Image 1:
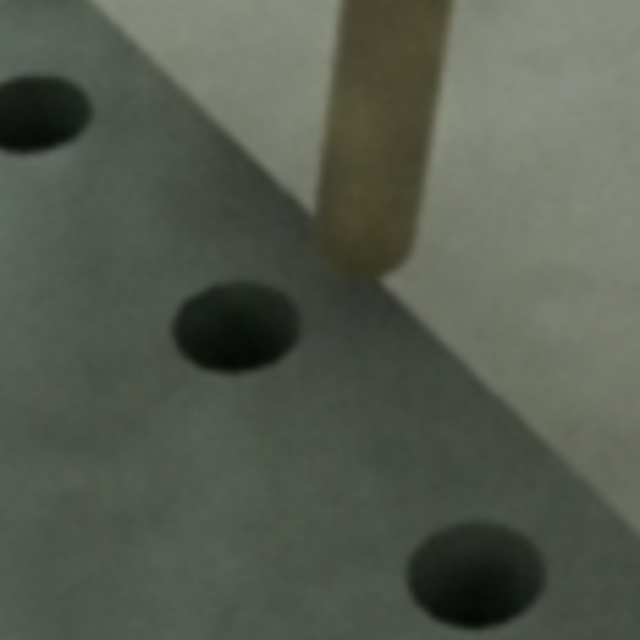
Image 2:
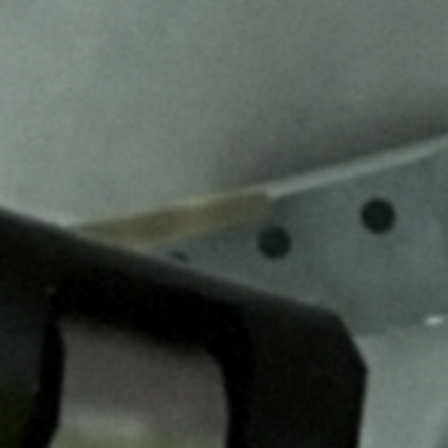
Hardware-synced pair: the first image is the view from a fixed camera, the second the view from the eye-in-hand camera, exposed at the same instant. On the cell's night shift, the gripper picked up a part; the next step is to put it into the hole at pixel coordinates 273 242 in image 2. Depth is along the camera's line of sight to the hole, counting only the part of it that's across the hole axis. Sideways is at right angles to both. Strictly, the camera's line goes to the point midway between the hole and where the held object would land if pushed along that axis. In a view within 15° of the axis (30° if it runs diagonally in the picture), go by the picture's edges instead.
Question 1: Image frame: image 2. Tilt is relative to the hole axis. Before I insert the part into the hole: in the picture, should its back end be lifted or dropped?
Dropped
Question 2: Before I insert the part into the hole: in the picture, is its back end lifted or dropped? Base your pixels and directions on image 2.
Lifted
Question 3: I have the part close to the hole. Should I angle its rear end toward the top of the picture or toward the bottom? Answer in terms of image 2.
Bottom
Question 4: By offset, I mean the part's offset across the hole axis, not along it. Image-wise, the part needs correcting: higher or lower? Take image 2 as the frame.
Lower
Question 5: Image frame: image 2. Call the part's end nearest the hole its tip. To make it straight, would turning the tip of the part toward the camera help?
Yes
